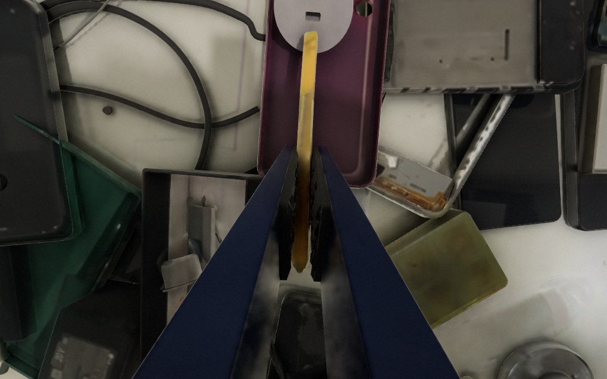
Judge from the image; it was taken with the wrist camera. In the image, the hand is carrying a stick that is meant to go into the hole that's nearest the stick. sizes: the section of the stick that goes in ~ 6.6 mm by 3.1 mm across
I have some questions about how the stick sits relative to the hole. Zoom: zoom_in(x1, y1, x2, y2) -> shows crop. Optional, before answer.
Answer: zoom_in(250, 0, 350, 100)
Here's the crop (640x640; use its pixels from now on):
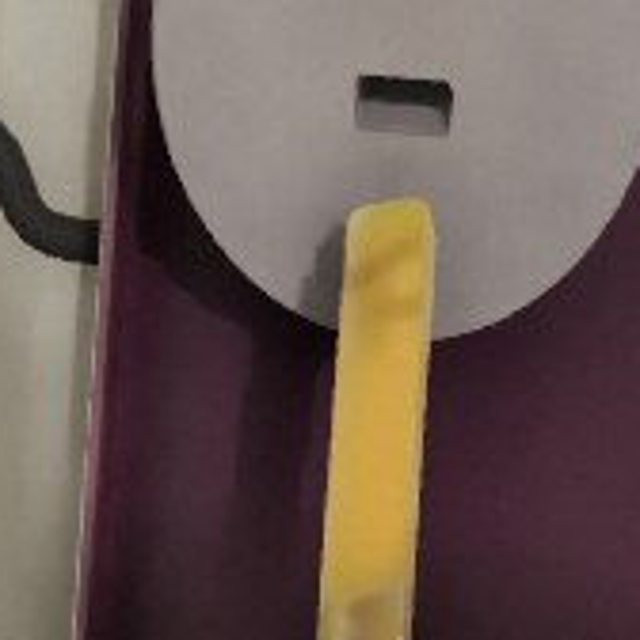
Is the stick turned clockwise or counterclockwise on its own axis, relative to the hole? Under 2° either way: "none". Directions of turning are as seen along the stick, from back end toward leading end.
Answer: counterclockwise
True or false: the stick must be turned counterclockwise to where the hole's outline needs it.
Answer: False
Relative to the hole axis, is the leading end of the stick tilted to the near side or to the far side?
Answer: near side
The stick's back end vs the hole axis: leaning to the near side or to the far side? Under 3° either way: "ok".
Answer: ok
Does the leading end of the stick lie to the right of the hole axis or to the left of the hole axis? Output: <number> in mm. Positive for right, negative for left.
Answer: -0.2
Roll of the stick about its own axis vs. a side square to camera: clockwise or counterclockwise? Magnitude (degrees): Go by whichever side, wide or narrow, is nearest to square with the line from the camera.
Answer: 17° counterclockwise
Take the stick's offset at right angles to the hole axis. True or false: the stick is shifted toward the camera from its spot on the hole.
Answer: False
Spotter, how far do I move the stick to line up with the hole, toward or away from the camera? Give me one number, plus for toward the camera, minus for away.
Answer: +4.2 mm
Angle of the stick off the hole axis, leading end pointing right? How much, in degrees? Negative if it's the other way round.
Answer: -1
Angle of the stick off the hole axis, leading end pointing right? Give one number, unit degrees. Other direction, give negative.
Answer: -1
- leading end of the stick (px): [391, 215]
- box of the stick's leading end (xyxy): [346, 186, 436, 243]
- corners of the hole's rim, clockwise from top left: [355, 73], [454, 81], [449, 138], [353, 130]
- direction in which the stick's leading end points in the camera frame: [0.05, -0.98, 0.20]
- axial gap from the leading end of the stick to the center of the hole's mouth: 4.7 mm
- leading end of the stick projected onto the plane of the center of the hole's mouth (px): [395, 169]
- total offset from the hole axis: 4.2 mm
